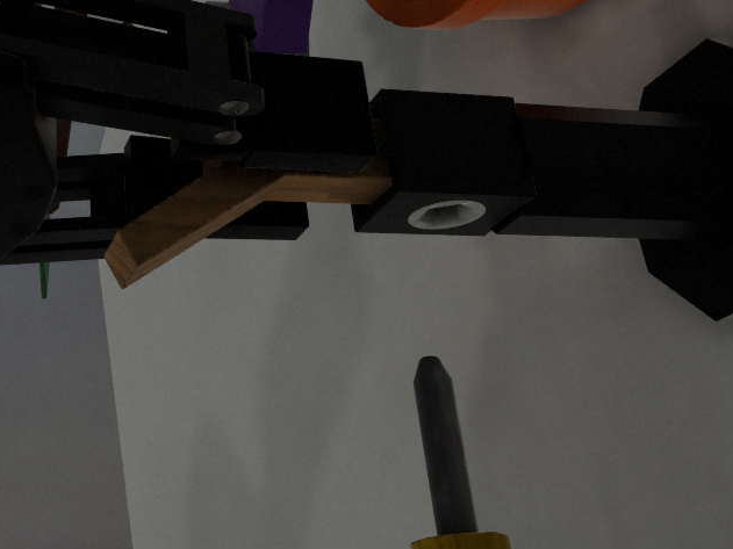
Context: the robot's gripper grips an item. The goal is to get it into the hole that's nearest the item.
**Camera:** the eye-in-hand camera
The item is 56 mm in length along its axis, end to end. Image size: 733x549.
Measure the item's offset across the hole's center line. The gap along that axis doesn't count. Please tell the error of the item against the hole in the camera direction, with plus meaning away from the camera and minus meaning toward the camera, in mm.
-5 mm
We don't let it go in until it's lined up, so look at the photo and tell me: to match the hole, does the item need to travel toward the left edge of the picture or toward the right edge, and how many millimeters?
Toward the right edge, 8 mm
